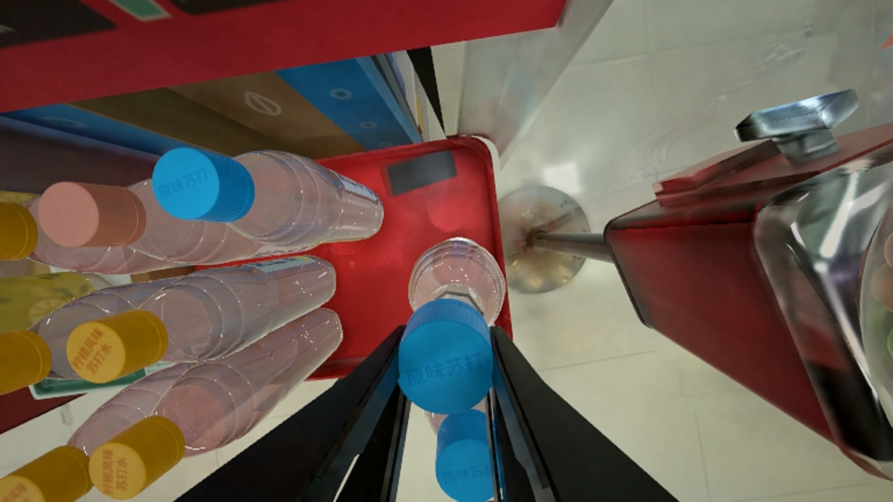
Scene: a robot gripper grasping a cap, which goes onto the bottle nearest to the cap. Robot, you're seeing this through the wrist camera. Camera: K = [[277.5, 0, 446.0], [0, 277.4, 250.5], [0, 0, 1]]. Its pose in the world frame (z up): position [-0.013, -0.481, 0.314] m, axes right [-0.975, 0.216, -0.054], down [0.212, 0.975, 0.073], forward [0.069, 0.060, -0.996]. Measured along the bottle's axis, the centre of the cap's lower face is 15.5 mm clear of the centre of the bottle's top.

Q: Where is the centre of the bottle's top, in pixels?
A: (453, 320)
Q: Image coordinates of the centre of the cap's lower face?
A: (447, 340)
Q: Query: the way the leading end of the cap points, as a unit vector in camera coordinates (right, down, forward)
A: [0.03, -0.12, 0.99]
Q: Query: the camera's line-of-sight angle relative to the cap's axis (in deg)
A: 24.7
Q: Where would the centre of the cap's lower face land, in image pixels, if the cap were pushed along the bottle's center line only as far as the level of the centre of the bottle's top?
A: (448, 325)
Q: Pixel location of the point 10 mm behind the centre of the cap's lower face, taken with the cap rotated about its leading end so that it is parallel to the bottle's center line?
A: (445, 352)
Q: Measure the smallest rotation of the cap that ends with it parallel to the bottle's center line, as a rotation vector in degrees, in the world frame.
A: [3, 1, 0]
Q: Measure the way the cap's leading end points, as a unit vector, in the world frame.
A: [0.01, -0.05, -1.00]
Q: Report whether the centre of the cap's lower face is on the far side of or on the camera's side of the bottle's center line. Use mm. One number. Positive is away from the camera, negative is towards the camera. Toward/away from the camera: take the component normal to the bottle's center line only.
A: +2.5
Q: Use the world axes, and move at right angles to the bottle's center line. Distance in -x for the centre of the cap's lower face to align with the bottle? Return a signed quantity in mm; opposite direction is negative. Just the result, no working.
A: +2.3
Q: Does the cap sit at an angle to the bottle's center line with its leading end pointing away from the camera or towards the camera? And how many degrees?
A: 2.5 deg towards
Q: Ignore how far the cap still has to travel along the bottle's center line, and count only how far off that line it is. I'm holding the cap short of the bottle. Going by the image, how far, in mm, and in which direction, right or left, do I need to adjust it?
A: 1.6 mm, right
